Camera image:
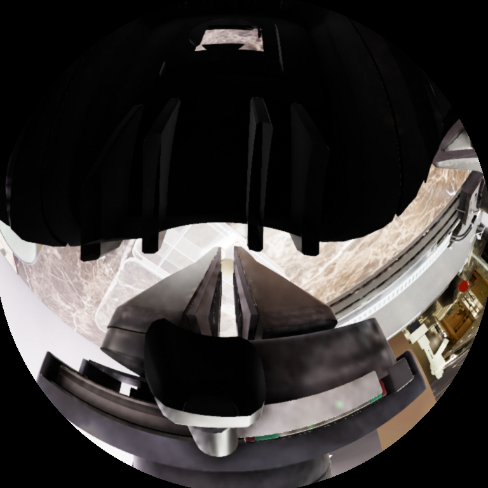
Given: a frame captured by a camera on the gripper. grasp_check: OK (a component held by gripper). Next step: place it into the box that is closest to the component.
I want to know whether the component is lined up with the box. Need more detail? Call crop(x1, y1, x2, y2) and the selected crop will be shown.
crop(160, 200, 270, 310)
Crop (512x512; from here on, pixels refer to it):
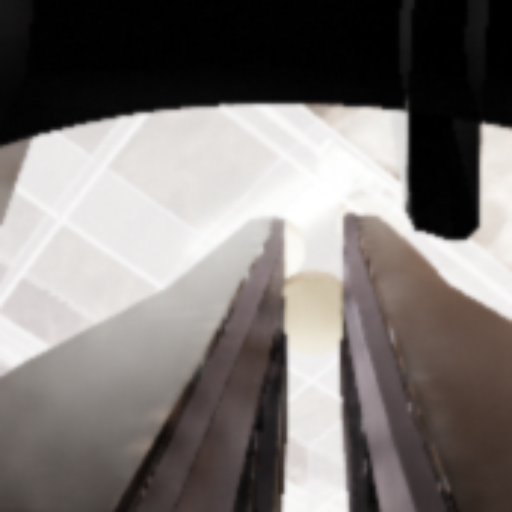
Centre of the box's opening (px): (313, 290)
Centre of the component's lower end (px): (313, 303)
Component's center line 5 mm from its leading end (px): (312, 319)
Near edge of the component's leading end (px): (313, 265)
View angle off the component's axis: 27°
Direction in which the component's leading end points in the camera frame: [-0.07, -0.33, 0.94]
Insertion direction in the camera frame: [-0.07, -0.53, 0.85]
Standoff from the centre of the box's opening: 8.7 mm
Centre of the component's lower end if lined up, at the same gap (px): (313, 327)
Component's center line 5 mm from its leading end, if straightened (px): (313, 326)

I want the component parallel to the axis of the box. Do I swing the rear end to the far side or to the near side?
Far side

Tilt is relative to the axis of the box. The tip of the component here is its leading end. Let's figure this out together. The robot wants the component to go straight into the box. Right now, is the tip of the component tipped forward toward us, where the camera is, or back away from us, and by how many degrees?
Back away from us, 12 degrees.

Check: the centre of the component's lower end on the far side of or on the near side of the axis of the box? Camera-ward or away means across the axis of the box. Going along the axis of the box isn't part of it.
Near side

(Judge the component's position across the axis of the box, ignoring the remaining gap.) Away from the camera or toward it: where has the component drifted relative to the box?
Toward it

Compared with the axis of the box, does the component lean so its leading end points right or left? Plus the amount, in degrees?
Right, 1°

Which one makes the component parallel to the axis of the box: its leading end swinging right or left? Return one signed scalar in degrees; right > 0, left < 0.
-1
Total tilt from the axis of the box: 12°
